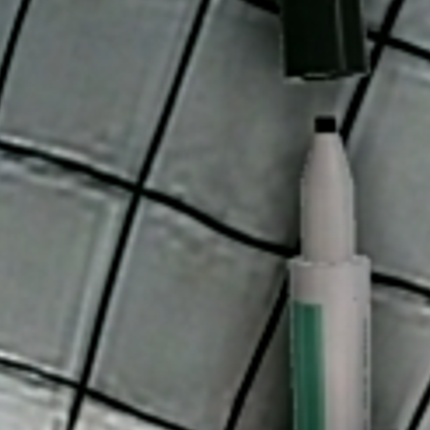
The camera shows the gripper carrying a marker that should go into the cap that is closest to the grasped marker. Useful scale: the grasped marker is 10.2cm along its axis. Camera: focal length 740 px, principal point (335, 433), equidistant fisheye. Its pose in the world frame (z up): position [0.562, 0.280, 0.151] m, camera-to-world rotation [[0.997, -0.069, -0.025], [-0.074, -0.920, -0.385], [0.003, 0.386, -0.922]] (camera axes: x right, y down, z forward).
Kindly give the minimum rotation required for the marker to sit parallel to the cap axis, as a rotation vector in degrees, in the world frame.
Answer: [1, 0, 3]
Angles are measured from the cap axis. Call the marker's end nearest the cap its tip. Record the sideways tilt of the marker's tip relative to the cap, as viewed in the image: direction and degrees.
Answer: Right, 3.2°
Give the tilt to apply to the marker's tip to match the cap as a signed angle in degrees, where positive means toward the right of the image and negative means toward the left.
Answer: -3.2°
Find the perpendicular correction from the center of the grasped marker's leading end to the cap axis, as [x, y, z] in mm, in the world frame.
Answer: [0.8, 0.0, 0.1]
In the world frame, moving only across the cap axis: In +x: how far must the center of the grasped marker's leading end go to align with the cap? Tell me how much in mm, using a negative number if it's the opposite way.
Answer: 1
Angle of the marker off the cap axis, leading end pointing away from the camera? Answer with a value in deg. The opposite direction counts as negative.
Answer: 1.1
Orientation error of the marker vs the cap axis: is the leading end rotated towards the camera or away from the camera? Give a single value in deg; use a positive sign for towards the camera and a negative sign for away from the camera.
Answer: -1.1
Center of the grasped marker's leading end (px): (325, 117)
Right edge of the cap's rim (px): (354, 75)
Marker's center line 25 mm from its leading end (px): (328, 247)
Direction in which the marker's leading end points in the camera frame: [-0.02, -0.93, -0.37]
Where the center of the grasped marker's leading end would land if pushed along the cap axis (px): (322, 77)
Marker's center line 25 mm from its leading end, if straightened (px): (335, 247)
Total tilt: 3.3°
